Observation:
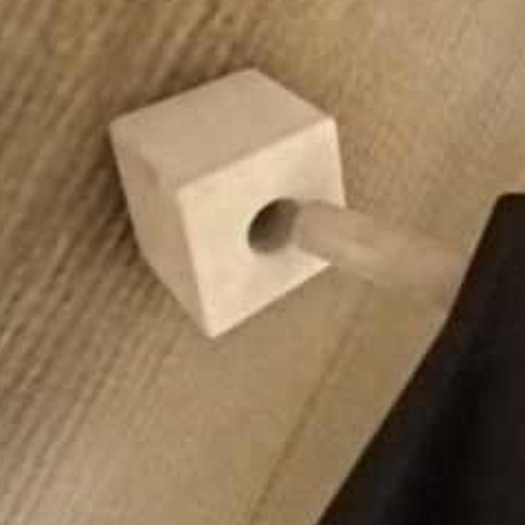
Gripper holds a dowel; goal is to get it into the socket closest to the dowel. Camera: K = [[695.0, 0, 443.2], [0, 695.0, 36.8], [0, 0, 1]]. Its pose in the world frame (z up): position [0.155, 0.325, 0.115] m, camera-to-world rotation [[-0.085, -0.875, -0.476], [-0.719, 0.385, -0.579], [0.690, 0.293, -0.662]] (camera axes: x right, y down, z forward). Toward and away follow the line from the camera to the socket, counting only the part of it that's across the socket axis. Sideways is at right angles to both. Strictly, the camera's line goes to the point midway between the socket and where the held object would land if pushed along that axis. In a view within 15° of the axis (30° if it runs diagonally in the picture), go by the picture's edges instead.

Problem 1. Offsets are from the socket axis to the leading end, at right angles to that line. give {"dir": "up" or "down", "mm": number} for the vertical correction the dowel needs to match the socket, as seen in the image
{"dir": "down", "mm": 3.9}
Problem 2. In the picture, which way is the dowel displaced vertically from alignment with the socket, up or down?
Up
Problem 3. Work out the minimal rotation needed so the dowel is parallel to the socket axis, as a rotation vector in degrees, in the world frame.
[-11, -7, 0]
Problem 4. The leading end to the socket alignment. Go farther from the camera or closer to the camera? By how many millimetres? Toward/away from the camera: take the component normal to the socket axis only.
Closer, 4.4 mm
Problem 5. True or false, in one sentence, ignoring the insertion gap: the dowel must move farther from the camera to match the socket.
False, it must not move farther from the camera.
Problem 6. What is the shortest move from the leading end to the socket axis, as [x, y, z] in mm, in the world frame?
[2.3, 5.4, 0.0]
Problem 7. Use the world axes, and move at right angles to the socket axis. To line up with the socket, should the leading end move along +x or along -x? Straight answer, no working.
+x
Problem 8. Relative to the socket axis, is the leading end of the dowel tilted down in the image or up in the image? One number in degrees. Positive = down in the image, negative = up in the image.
13
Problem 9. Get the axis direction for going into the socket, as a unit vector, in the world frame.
[0.00, 0.00, -1.00]
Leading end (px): (311,224)
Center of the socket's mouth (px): (277,228)
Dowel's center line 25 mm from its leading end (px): (424,268)
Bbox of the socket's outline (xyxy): [249, 199, 303, 256]
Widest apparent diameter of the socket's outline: 66 px
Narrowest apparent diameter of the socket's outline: 43 px
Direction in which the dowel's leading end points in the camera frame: [-0.79, -0.10, 0.60]
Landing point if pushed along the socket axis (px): (306,221)
